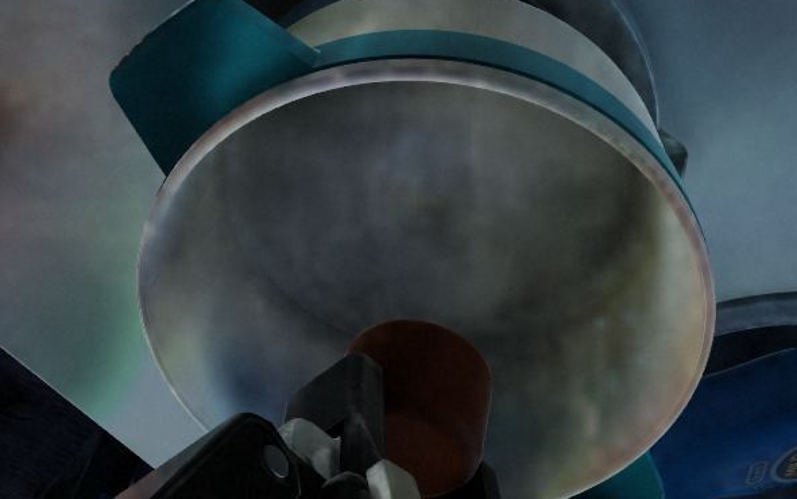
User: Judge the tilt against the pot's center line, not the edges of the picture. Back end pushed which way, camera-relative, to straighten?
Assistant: Toward the camera.
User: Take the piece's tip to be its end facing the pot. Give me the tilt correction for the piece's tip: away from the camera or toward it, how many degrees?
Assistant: Away from the camera, 6°
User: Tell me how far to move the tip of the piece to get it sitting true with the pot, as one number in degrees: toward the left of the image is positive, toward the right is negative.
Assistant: 6°
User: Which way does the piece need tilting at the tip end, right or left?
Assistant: Left
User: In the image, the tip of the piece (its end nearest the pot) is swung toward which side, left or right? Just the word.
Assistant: right
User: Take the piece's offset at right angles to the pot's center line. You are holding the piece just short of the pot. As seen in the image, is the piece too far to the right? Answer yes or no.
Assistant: Yes
